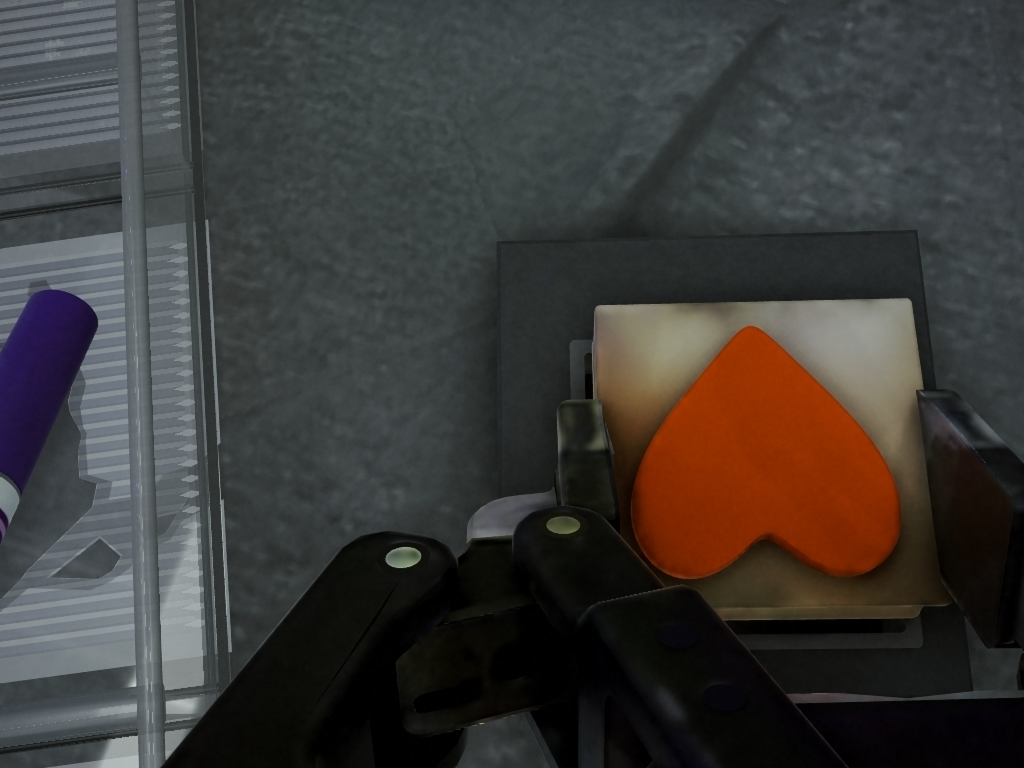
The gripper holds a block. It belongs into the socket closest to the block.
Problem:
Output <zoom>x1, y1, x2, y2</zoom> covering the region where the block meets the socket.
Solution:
<zoom>430, 180, 1010, 760</zoom>
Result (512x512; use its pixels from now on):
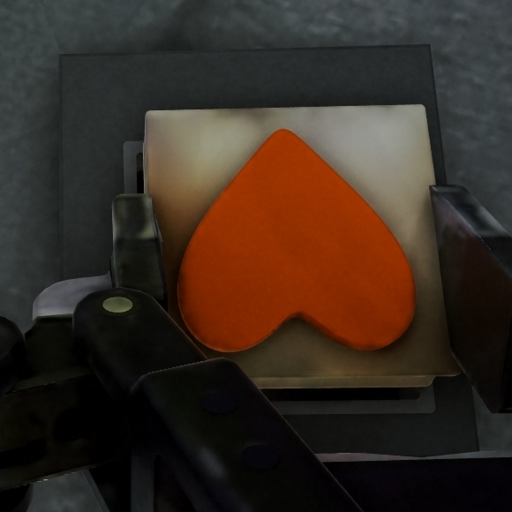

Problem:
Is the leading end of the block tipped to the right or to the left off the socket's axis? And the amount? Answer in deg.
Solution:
0 deg

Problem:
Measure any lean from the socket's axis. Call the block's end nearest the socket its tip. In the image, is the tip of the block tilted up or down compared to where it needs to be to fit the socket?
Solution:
down

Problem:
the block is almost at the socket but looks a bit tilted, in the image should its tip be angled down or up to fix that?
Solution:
its tip should be angled up.

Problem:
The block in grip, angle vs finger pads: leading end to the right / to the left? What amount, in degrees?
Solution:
0 deg

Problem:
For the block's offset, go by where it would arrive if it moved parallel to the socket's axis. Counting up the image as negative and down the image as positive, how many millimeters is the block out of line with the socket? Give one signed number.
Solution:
-0.7 mm

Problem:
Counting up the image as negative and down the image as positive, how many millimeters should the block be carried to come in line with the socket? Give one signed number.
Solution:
+0.7 mm
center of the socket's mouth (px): (272, 270)
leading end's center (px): (278, 260)
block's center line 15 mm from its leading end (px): (292, 239)
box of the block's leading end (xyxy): [142, 140, 428, 390]
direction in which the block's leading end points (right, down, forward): [0.04, 0.32, 0.94]
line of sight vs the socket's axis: 14 deg

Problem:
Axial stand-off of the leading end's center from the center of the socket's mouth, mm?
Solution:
Hard to tell when looking along the axis: roughly 0 to 11 mm. A look from the side would help.
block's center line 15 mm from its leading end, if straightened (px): (292, 244)
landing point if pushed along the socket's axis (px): (272, 267)
